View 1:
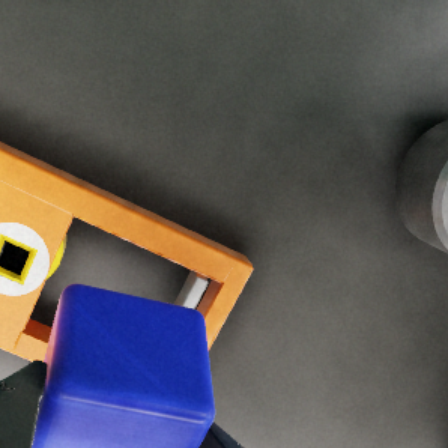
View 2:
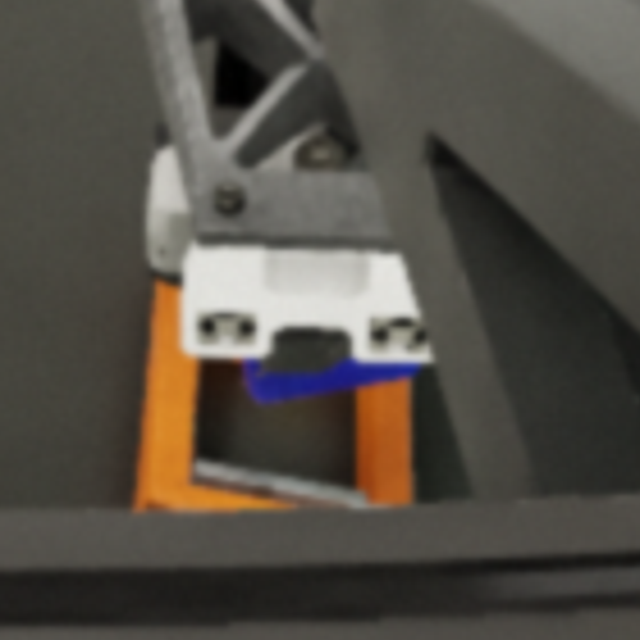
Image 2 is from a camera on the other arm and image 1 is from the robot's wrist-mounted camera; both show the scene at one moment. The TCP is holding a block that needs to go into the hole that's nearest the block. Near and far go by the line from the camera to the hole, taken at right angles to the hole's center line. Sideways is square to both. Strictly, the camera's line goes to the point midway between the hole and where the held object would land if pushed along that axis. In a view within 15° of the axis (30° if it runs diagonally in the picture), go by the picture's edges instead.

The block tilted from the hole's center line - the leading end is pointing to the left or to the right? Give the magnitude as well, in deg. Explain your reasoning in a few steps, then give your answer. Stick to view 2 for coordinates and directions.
Leading end at [325, 326]
10 mm back along its center line: [322, 300]
If it were straight, that would be at [337, 296]
The difference has a component of 13.2 px to the left
At about 4.41 px/mm, that's 13.2 / 4.41 = 3.0 mm
Its tail end leans asin(3.0 / 10) = 17° that way, so its leading end points to the right
Final answer: Right, 17 deg
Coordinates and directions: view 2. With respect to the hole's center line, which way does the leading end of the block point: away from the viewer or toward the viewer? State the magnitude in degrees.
Away, 14 deg
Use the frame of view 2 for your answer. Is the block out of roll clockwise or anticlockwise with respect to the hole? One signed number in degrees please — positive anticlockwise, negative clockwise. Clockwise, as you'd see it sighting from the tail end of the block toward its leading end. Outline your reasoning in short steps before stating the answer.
Across its leading end, its midline runs from [244, 340] to [406, 311]
Matched to the hole, that would run from [243, 329] to [407, 323]
So it's rolled about 10° anticlockwise
Final answer: 10
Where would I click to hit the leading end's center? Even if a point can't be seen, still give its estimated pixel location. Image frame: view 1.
[120, 339]
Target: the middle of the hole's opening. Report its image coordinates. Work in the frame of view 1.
[121, 307]
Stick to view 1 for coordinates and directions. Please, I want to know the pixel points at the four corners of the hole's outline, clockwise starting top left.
[72, 214], [223, 283], [165, 391], [21, 331]
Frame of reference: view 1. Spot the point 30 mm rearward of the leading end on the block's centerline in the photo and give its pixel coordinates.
[117, 419]
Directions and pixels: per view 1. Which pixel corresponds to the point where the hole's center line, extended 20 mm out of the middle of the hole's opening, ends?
[121, 328]
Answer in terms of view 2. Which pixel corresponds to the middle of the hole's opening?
[286, 414]
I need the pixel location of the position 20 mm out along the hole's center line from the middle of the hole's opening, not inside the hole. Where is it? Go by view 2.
[310, 359]
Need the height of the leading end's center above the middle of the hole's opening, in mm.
31.1 mm
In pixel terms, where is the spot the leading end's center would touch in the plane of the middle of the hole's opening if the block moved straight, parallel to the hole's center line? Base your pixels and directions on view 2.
[287, 413]
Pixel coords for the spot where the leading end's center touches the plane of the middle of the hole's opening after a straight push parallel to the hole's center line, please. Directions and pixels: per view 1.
[120, 306]
